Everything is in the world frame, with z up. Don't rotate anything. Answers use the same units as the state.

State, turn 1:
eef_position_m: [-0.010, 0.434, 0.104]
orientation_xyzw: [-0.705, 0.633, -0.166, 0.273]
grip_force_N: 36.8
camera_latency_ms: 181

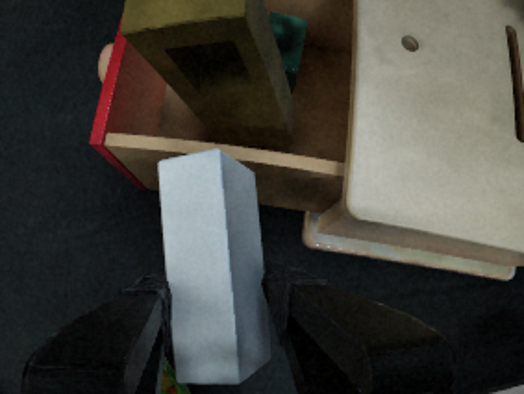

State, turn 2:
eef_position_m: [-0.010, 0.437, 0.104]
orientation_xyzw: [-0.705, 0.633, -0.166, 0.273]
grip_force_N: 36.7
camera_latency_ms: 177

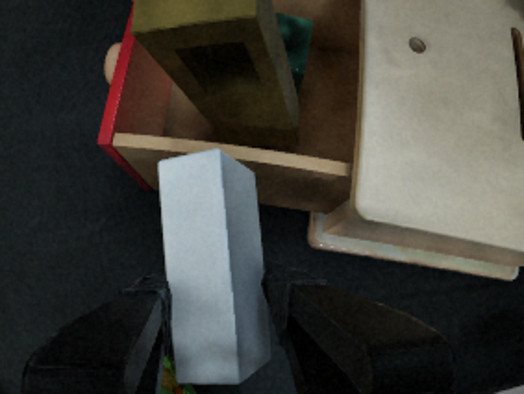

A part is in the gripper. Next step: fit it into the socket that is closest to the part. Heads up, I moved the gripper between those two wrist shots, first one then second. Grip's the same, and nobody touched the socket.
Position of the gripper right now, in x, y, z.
[-0.010, 0.437, 0.104]
